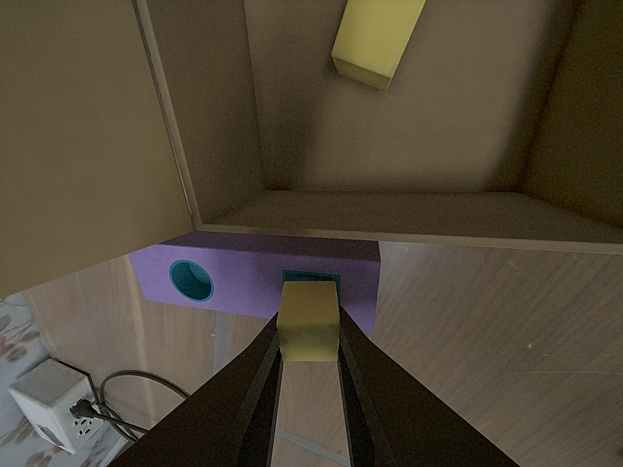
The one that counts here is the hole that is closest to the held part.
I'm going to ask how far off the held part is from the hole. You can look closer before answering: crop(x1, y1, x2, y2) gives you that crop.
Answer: crop(230, 240, 360, 370)
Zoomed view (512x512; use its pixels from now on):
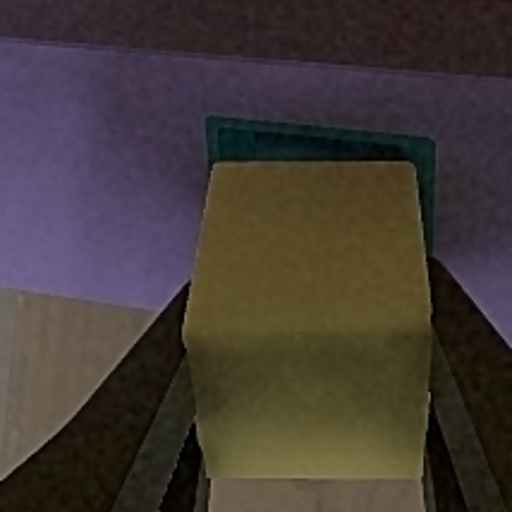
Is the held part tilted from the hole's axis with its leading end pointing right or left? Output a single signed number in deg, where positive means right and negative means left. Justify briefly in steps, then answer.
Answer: Leading end at (315, 232)
20 mm back along its center line: (311, 366)
If it were straight, that would be at (275, 349)
The difference has a component of 39.6 px right
At about 8.9 px/mm, that's 39.6 / 8.9 = 4.4 mm
Its rear end leans asin(4.4 / 20) = 13° that way, so its leading end points left
Final answer: -13
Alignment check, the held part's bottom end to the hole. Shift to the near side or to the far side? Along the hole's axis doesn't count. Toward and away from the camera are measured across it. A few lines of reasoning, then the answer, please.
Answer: Leading end at (315, 232), hole at (320, 222)
Gap along the axis ≈ 4.8 mm
Pushed straight in, it lands at (323, 209)
Its miss has a component of 12.8 px to the near side
Scale that way ≈ 5.62 px/mm
Offset = 12.8 / 5.62 = 2.3 mm
Final answer: Far side
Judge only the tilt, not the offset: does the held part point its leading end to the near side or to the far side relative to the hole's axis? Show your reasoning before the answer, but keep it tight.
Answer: If it were straight, the held part would be seen about 42° from end-on
It's seen about 46° from end-on
Its rear end leans 46 - 42 = 4° to the far side, so its leading end points to the near side
Final answer: Near side
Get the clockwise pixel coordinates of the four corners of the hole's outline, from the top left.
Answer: (216, 126), (422, 147), (419, 313), (231, 287)
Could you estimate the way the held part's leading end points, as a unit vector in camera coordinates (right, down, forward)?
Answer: [0.02, -0.49, 0.87]
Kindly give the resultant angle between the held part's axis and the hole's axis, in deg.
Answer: 13
